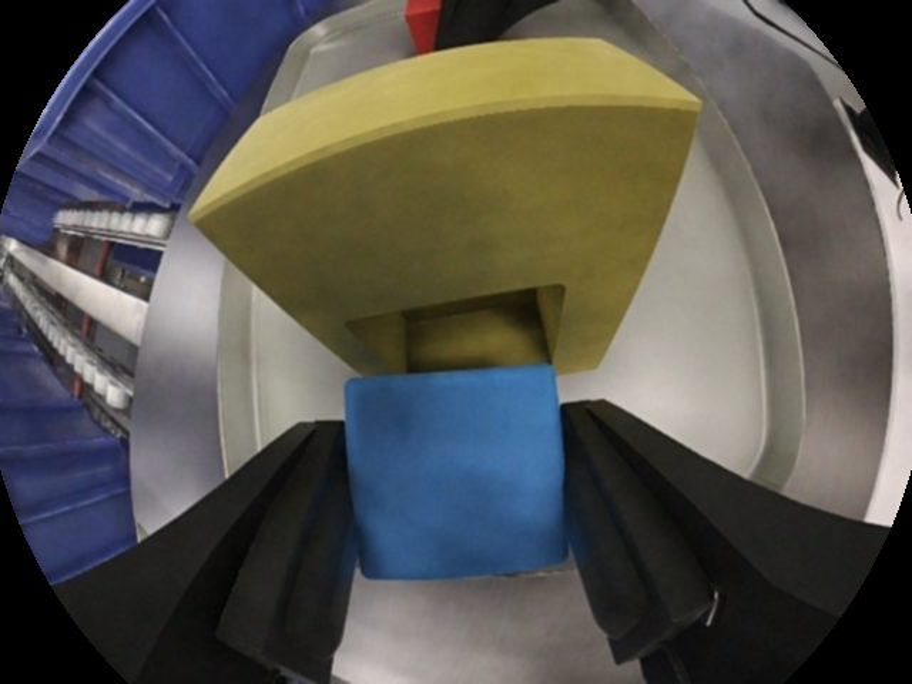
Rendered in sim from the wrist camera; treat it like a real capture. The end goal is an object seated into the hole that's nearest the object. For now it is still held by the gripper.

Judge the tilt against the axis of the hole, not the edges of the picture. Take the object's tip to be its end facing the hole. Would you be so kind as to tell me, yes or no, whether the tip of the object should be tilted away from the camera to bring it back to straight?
Yes

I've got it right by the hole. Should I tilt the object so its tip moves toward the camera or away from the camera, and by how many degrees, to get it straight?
Tip away from the camera, 13°

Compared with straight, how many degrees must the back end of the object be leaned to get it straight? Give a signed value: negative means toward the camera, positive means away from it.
-13°

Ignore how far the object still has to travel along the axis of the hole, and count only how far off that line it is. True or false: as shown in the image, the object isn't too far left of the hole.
False

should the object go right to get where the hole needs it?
yes

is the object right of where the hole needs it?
no
